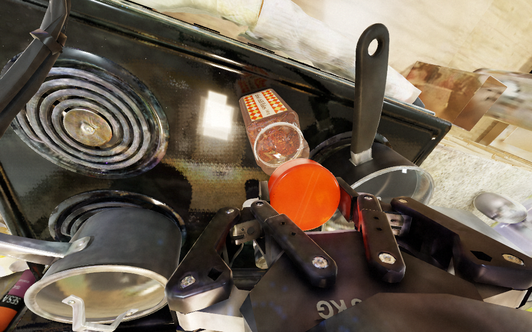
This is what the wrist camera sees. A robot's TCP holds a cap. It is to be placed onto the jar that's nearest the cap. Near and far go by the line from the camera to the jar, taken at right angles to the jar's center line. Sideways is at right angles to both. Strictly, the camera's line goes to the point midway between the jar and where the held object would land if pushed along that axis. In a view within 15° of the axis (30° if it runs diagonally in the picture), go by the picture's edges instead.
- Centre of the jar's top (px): (284, 157)
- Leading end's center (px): (299, 189)
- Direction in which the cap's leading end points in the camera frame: [-0.08, -0.23, 0.97]
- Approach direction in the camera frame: [-0.19, -0.55, 0.81]
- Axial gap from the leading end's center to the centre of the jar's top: 32.4 mm
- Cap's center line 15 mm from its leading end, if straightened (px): (305, 201)
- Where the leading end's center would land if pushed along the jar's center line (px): (288, 168)
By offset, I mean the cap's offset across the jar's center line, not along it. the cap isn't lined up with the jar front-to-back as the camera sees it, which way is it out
back, away from the camera
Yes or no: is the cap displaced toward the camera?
No
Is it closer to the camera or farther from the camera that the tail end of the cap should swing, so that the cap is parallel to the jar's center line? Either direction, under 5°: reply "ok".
Farther
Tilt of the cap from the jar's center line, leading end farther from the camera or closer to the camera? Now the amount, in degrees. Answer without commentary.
21° farther
